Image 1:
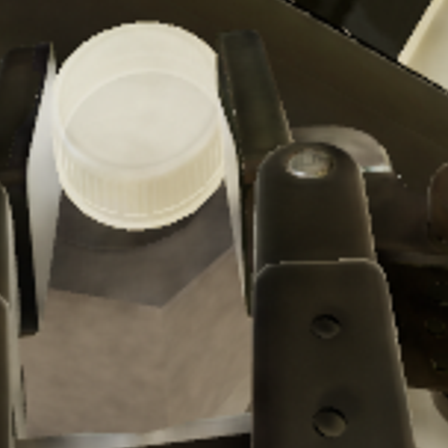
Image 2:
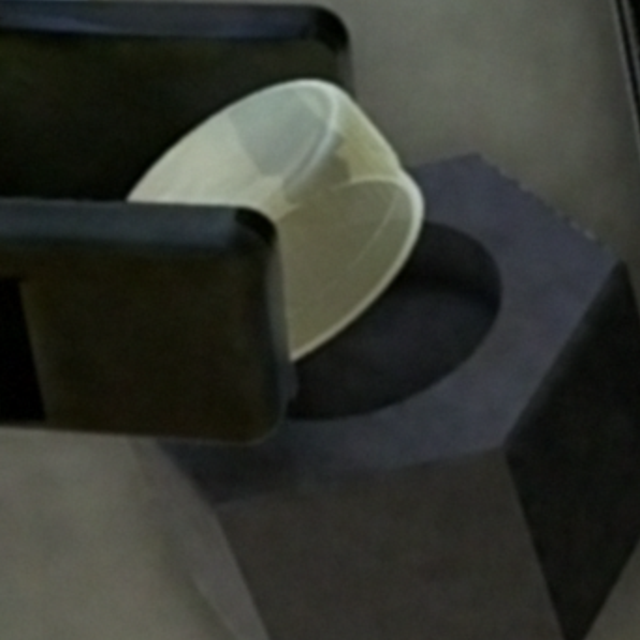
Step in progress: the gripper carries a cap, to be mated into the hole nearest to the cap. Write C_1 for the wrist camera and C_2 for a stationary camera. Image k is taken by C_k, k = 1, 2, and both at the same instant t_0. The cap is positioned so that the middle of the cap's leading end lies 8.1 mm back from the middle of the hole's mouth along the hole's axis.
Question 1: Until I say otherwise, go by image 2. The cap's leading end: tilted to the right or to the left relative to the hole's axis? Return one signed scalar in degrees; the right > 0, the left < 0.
16
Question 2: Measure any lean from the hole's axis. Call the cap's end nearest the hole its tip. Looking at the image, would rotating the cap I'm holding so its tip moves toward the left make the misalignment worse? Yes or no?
No
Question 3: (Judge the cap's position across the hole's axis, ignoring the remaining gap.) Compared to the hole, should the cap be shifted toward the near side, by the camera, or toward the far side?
Toward the far side, 2 mm.
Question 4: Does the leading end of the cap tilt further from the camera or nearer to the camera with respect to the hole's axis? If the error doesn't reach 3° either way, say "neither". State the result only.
Nearer
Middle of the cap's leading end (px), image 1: [144, 143]
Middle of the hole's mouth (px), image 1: [124, 177]
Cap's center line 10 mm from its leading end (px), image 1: [140, 105]
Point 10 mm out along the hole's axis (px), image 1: [121, 124]
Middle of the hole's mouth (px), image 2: [355, 314]
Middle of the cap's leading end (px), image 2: [300, 274]
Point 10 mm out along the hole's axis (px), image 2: [326, 233]
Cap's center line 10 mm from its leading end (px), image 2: [239, 196]
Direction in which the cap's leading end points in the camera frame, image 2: [0.56, 0.73, 0.40]
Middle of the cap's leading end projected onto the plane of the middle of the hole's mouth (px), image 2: [324, 340]
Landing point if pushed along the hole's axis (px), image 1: [146, 186]
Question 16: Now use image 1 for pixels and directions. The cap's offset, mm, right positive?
3 mm
